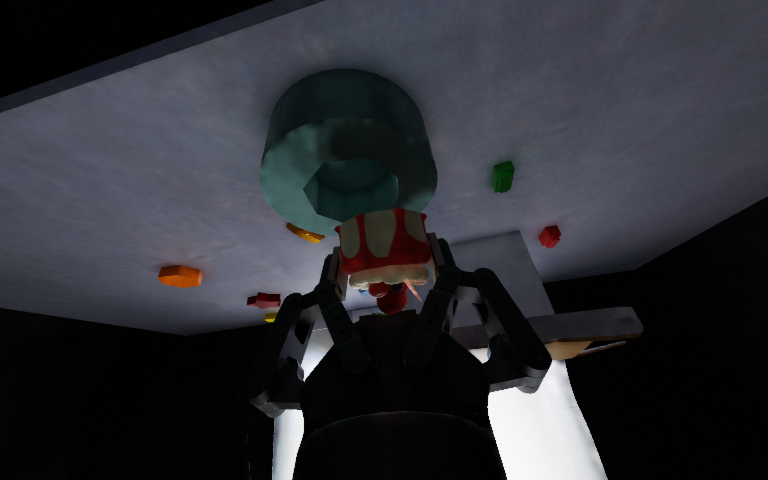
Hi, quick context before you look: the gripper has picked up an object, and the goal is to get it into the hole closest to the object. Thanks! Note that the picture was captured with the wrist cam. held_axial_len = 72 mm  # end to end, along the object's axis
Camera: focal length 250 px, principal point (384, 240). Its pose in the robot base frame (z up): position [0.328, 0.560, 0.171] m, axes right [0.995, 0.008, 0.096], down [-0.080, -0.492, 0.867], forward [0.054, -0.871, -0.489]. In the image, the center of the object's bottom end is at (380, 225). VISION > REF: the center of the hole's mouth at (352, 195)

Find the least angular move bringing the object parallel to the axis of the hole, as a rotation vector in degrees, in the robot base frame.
[-16, -3, 0]

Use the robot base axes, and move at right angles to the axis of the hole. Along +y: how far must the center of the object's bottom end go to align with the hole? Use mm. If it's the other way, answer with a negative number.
13

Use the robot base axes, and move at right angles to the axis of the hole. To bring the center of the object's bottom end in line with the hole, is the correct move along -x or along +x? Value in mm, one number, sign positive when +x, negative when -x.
-19

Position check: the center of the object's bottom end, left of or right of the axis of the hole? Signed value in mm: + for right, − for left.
19

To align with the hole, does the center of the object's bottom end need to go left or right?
left

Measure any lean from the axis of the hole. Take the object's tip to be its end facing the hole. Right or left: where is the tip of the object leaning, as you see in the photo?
left

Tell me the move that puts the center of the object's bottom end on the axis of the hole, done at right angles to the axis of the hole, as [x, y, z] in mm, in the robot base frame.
[-18.7, 12.9, 0.0]

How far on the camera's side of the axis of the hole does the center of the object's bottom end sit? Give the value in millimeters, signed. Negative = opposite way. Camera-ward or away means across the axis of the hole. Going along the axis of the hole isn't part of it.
-13

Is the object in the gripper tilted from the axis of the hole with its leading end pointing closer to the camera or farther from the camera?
closer

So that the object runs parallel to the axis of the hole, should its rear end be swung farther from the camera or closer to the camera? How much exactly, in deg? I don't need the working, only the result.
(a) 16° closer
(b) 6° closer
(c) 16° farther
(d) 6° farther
a

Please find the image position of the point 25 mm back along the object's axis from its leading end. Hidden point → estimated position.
(385, 257)

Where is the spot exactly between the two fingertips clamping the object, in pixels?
(385, 249)

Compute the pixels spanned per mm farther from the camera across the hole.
0.9

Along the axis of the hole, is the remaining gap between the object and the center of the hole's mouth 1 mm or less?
no

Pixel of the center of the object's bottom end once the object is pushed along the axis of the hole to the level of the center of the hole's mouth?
(378, 204)

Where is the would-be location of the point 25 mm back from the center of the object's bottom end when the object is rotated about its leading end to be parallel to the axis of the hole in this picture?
(383, 254)

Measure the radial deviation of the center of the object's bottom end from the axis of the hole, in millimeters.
23
